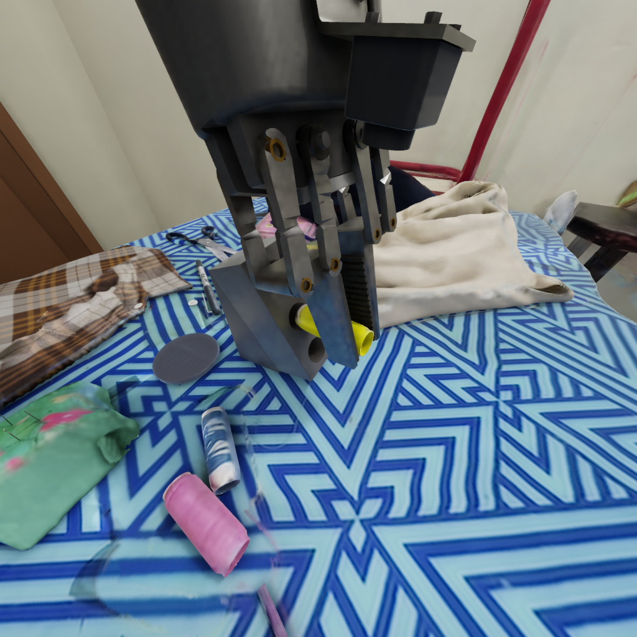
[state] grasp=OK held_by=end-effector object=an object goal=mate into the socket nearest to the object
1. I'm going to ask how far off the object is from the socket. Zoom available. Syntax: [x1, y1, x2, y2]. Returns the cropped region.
[260, 270, 390, 400]
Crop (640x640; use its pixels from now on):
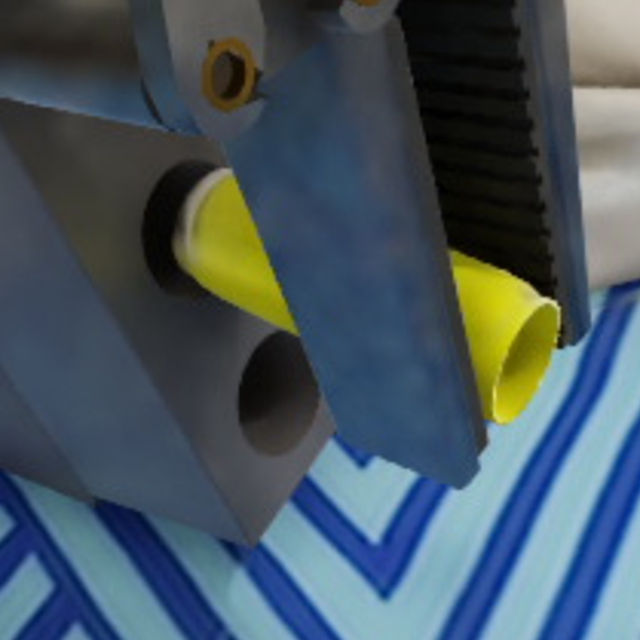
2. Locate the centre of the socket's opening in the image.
(195, 230)
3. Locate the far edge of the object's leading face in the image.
(246, 223)
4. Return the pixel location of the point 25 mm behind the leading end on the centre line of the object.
(335, 277)
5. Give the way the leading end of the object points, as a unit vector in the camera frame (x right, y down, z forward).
[-0.77, -0.34, 0.54]
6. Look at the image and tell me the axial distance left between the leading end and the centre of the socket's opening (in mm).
5.0 mm
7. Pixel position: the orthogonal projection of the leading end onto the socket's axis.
(216, 232)
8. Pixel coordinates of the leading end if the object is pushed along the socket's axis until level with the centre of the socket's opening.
(190, 220)
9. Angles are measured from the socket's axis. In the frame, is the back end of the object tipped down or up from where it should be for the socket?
down
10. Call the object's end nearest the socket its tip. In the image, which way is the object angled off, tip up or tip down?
Tip up
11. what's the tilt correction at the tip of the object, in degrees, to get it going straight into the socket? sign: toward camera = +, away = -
-6.2°
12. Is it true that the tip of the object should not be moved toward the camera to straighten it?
Yes
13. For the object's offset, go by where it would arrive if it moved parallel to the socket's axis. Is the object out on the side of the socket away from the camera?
No
